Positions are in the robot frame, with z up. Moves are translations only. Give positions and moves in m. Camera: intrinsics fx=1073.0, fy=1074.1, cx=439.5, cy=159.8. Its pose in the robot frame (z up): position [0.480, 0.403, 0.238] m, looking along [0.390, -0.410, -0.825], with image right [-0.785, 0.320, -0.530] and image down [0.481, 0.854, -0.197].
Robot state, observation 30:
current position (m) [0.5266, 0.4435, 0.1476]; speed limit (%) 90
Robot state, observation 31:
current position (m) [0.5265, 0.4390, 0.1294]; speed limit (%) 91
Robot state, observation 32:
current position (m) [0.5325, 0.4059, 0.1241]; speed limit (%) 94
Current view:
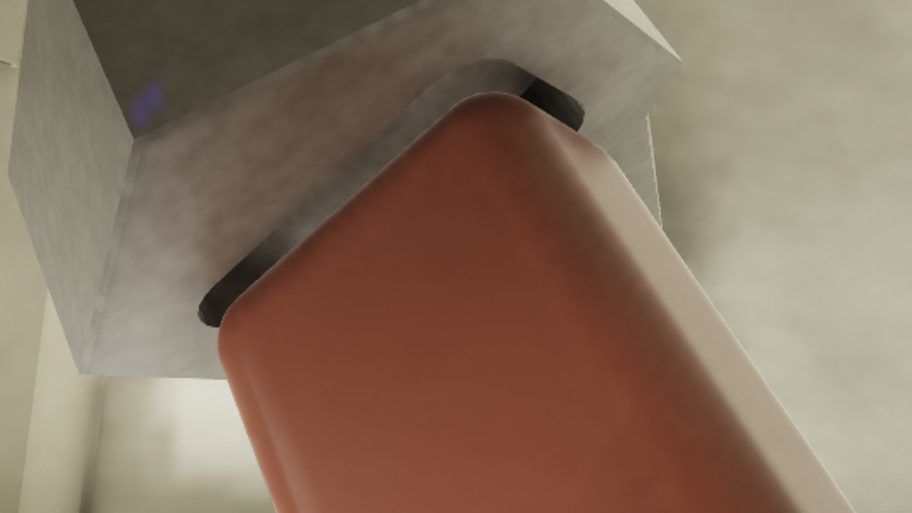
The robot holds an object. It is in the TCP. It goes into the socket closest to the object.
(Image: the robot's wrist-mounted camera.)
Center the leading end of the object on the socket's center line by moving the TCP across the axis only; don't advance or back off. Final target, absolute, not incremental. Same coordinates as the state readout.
[0.5322, 0.4058, 0.1247]
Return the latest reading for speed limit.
94%
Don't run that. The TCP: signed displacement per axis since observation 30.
[0.0059, -0.0376, -0.0235]
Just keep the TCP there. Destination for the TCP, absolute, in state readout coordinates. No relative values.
[0.5325, 0.4059, 0.1241]
